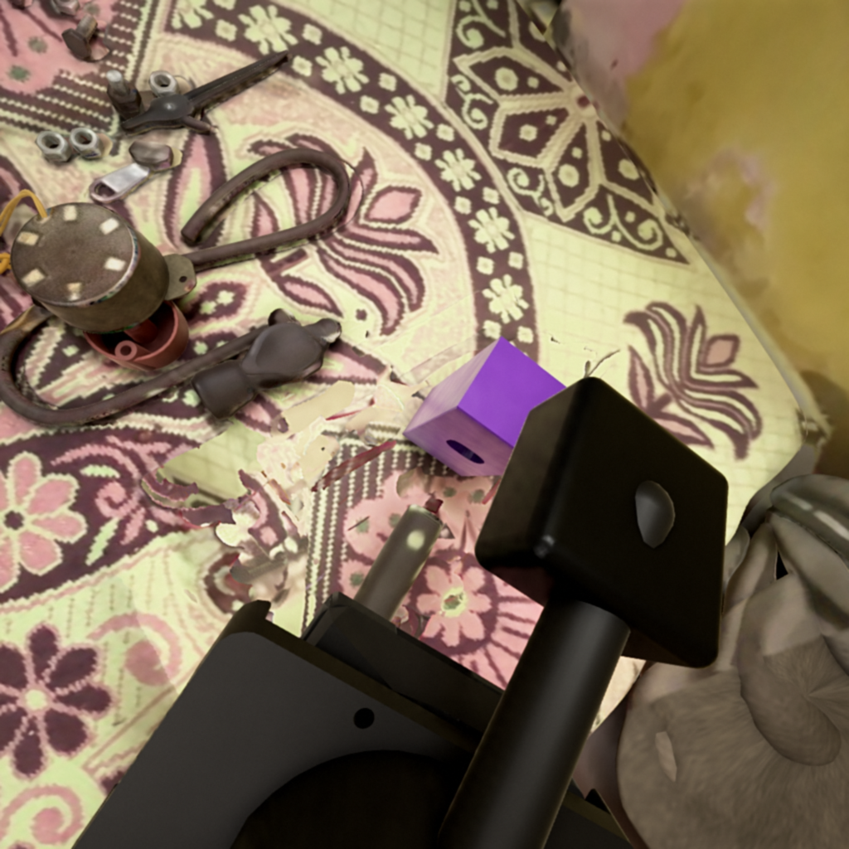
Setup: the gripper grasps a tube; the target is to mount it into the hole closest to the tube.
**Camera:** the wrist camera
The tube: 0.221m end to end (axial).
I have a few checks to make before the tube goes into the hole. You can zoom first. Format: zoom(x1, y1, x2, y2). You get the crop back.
zoom(280, 410, 540, 670)
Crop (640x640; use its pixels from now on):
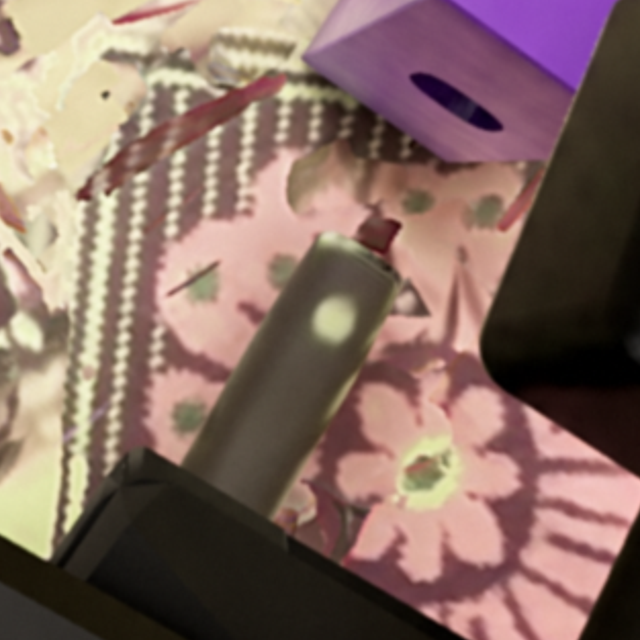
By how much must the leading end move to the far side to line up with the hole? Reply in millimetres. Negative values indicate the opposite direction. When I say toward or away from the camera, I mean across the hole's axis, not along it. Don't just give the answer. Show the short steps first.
Leading end at (364, 252), hole at (455, 102)
Gap along the axis ≈ 33.3 mm
Pushed straight in, it lands at (451, 108)
Its miss has a component of 7.2 px to the far side
Scale that way ≈ 1.26 px/mm
Offset = 7.2 / 1.26 = 5.7 mm
Final answer: -5.7
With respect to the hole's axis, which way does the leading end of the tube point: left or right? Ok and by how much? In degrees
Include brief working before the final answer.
Leading end at (364, 252)
30 mm back along its center line: (281, 396)
If it were straight, that would be at (278, 394)
The difference has a component of 4.0 px right
At about 5.52 px/mm, that's 4.0 / 5.52 = 0.7 mm
Its back end leans asin(0.7 / 30) = 1° that way, so its leading end points left
Final answer: 1° left
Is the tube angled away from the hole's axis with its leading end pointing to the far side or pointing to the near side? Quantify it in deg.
4° to the far side
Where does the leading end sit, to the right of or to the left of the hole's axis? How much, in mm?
0.1 mm left
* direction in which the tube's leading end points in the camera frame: [0.50, -0.80, 0.33]
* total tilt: 4°
